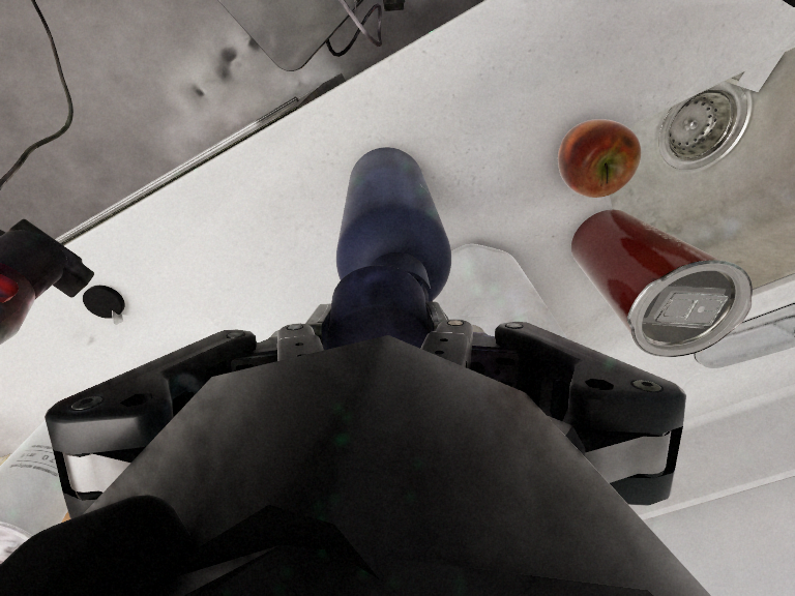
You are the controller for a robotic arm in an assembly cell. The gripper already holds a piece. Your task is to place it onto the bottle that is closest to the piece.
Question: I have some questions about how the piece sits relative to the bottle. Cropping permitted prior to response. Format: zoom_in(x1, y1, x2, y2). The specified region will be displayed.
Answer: zoom_in(260, 160, 440, 340)
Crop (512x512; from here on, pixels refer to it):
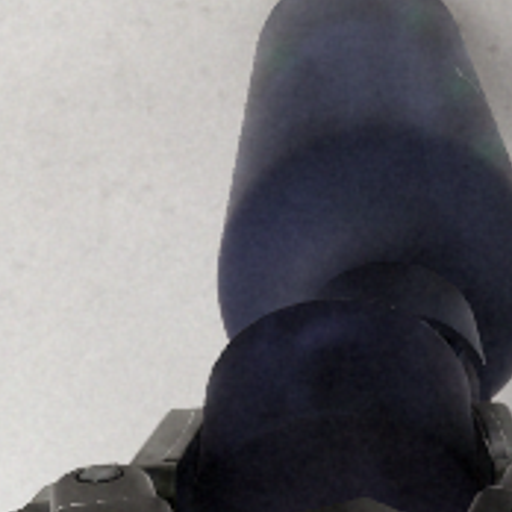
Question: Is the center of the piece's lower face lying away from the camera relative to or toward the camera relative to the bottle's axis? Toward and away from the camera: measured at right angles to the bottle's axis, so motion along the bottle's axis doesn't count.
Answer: Toward
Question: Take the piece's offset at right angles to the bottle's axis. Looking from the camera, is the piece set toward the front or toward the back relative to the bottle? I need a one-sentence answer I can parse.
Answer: It is set toward the front.
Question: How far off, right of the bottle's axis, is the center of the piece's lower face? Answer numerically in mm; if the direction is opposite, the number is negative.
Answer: -9.3
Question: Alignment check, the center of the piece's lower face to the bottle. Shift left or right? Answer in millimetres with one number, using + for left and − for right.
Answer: -9.3
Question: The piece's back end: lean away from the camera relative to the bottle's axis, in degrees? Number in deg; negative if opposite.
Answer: 8
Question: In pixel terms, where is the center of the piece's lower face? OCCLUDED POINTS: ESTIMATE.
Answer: [338, 403]
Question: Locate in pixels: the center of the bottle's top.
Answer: [392, 399]
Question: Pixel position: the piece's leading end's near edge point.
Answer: [329, 294]
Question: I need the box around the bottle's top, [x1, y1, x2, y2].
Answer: [294, 312, 490, 479]
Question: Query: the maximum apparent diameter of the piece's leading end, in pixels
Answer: 265
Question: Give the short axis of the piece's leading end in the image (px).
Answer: 201
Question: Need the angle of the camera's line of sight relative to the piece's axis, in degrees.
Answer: 40
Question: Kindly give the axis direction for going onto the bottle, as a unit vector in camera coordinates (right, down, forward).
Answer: [-0.05, -0.52, 0.85]
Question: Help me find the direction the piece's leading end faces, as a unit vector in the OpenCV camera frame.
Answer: [-0.03, -0.64, 0.77]
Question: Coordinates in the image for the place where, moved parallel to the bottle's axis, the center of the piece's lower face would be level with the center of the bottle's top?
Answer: [337, 330]
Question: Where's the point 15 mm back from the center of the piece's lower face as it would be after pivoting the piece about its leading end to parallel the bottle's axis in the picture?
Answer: [339, 456]
